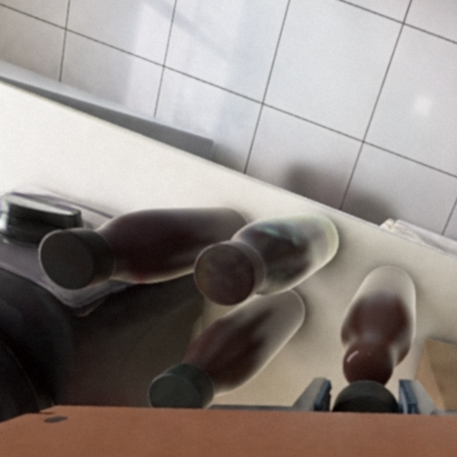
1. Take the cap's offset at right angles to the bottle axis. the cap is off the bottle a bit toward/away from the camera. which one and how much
away, 12 mm

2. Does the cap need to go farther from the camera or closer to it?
Closer to the camera, by 12 mm.

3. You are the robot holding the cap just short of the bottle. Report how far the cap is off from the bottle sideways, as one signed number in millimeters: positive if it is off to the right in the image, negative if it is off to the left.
+4 mm

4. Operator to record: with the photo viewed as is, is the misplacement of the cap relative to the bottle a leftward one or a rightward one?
Rightward
